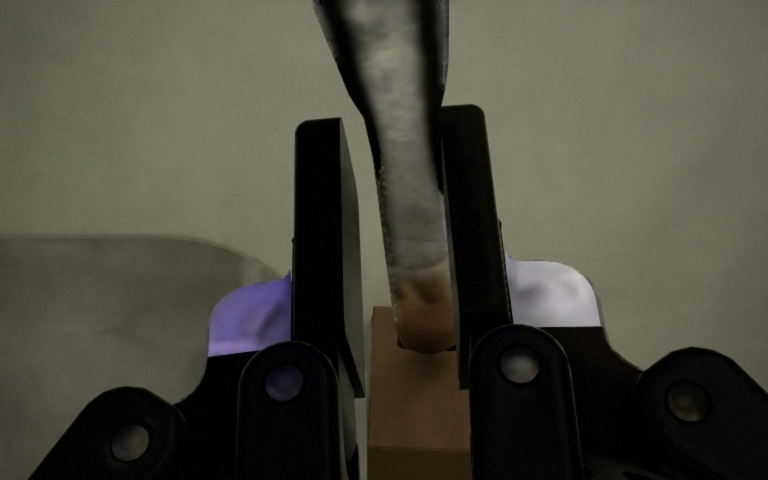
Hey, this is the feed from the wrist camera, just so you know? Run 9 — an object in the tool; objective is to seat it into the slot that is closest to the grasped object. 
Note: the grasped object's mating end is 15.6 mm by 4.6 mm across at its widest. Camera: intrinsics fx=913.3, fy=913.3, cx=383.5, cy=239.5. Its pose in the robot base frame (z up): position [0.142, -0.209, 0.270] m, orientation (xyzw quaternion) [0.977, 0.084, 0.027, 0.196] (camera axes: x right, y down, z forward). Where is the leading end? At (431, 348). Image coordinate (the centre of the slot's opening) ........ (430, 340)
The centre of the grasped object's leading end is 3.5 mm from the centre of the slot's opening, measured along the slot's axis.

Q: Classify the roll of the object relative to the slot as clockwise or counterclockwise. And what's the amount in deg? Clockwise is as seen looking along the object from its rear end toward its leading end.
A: 5.2° counterclockwise
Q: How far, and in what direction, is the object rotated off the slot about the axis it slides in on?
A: 5.2 degrees counterclockwise
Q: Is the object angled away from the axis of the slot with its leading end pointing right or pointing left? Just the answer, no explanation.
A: right
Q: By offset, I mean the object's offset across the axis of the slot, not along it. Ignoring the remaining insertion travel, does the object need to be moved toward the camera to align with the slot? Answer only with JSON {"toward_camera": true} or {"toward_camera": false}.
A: {"toward_camera": false}
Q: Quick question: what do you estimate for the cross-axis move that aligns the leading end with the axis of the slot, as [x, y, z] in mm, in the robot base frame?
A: [-0.3, 2.2, -4.0]
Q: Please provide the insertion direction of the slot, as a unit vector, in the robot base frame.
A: [0.15, -0.86, -0.49]
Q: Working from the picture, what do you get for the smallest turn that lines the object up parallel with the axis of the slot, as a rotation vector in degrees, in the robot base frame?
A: [-13, 1, -5]
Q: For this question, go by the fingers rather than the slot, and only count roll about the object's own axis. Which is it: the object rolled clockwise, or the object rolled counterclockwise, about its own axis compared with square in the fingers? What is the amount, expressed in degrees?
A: 2.4° counterclockwise
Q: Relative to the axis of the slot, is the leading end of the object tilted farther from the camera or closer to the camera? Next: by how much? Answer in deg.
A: 13.8° farther
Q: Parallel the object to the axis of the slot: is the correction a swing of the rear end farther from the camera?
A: yes
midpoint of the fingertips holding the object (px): (403, 153)
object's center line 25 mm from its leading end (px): (427, 314)
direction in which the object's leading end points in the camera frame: [0.09, 0.42, 0.91]
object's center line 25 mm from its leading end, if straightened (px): (438, 291)
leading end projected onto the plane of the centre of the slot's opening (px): (431, 355)
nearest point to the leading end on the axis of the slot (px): (431, 332)
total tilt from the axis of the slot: 14.4°
